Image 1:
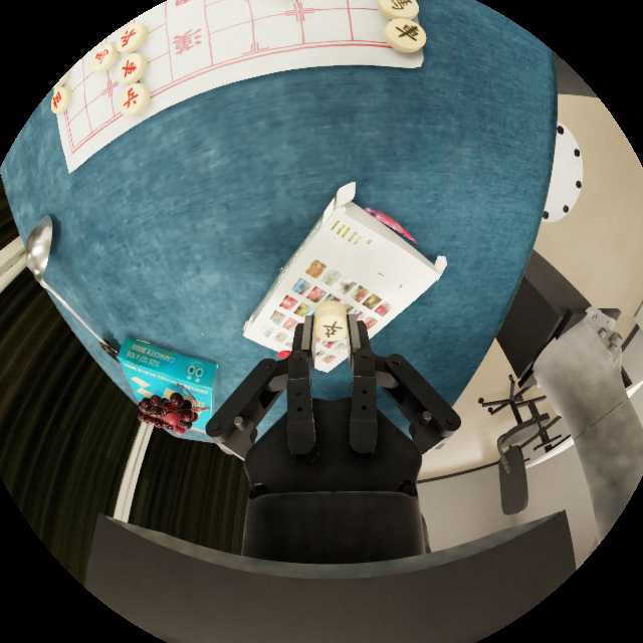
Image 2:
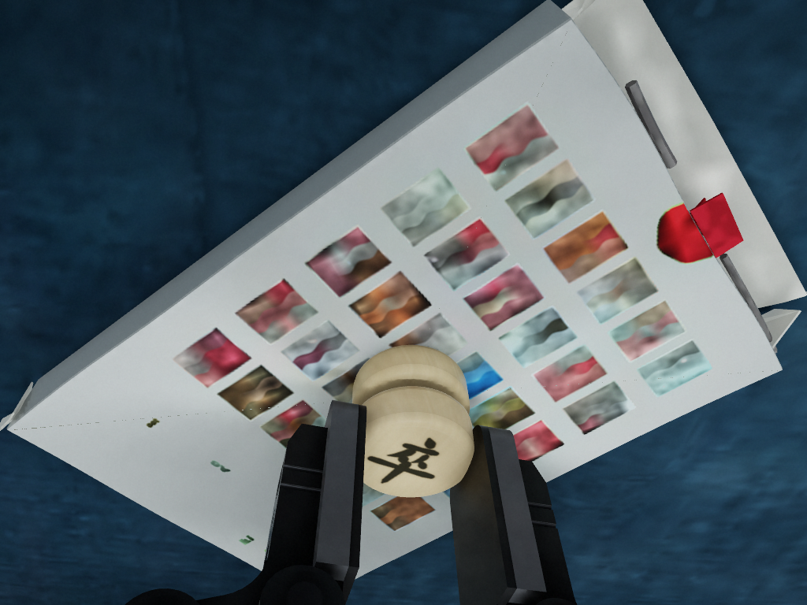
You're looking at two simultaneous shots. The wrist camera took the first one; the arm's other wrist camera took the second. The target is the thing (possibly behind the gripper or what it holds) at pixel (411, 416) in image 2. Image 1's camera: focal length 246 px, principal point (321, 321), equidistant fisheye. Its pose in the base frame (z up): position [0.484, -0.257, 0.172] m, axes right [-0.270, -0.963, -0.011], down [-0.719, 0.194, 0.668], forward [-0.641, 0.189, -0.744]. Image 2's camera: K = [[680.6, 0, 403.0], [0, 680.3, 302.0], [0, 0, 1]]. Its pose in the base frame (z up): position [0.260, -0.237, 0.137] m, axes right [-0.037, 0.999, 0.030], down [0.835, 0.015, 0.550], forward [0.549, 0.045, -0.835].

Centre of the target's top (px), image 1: (330, 320)
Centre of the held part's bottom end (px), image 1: (330, 321)
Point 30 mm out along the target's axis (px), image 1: (331, 348)
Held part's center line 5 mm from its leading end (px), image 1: (330, 325)
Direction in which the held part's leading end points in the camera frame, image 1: [0.02, -0.60, 0.80]
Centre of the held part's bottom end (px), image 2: (411, 424)
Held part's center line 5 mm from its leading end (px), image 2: (411, 443)
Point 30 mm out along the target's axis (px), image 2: (417, 533)
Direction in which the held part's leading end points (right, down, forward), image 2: [-0.01, -0.62, 0.78]
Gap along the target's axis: 2 mm
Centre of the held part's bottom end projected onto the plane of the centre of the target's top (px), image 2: (410, 418)
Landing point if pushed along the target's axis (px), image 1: (330, 319)
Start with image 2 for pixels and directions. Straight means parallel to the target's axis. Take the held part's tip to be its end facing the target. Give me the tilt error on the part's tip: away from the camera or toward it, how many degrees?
Toward the camera, 5°
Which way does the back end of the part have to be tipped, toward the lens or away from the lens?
Toward the lens
